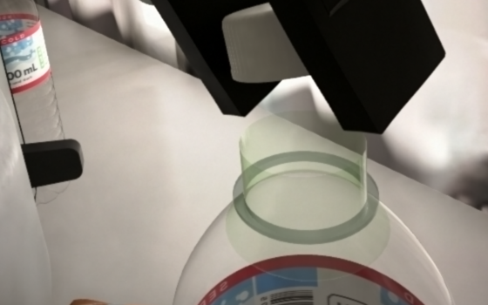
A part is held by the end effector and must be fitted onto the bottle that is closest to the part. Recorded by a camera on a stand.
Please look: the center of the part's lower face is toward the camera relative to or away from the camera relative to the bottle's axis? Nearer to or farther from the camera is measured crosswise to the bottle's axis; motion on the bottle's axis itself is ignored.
Away
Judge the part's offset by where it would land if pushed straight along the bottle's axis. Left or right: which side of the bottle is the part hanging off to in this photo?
right
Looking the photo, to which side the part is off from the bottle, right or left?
Right
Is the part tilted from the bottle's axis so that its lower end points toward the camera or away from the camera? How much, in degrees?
Toward, 13°
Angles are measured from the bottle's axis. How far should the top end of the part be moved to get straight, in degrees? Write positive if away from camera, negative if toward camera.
-13°
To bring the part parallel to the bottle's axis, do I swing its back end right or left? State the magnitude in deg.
Right, 10°
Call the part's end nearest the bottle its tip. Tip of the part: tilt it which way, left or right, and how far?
10° to the left
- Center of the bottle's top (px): x=304, y=188
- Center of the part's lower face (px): x=306, y=61
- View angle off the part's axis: 80°
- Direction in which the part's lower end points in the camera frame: [0.23, 0.97, 0.11]
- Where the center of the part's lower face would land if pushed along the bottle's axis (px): x=310, y=183
